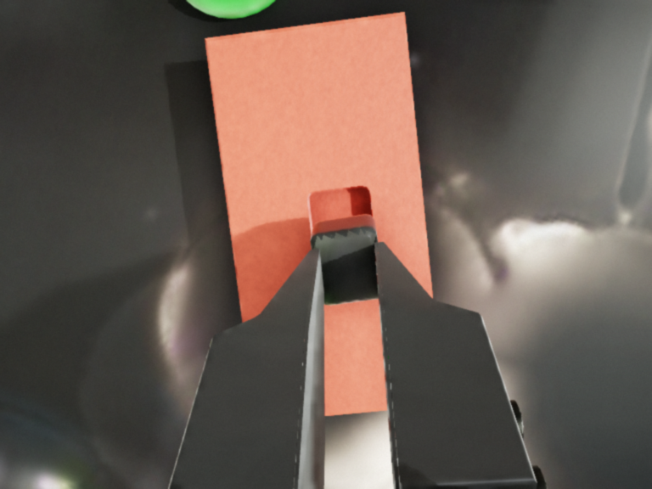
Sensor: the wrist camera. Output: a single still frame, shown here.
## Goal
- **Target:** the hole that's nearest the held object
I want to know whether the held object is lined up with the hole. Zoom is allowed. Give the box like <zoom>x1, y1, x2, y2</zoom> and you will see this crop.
<zoom>230, 140, 450, 360</zoom>
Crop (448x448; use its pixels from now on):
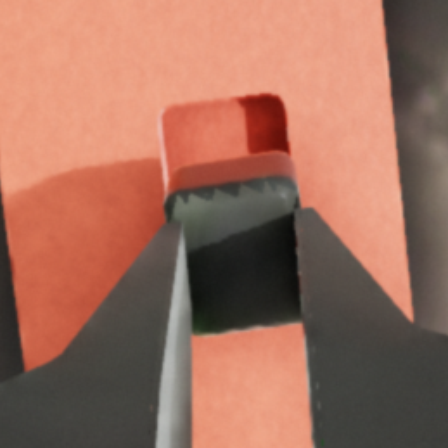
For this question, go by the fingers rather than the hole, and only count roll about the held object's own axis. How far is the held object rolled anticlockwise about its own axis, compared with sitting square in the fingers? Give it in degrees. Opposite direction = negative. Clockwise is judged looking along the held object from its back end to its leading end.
4
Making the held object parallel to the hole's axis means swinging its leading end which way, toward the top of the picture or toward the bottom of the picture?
down
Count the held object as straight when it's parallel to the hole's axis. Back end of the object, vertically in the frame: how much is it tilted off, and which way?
12°, down
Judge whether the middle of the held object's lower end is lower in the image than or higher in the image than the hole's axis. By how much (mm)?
lower, 4 mm
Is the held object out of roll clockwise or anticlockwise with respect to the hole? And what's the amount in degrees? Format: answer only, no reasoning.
anticlockwise, 3 degrees
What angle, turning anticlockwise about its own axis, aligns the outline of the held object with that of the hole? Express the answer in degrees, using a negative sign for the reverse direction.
-3
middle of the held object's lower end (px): (240, 223)
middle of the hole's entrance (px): (227, 172)
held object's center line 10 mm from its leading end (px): (240, 259)
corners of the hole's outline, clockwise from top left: (154, 106), (284, 91), (299, 238), (172, 252)
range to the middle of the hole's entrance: 13.6 cm
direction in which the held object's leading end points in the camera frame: [0.04, -0.31, 0.95]
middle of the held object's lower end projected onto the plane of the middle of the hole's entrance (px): (242, 205)
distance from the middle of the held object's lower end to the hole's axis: 4 mm
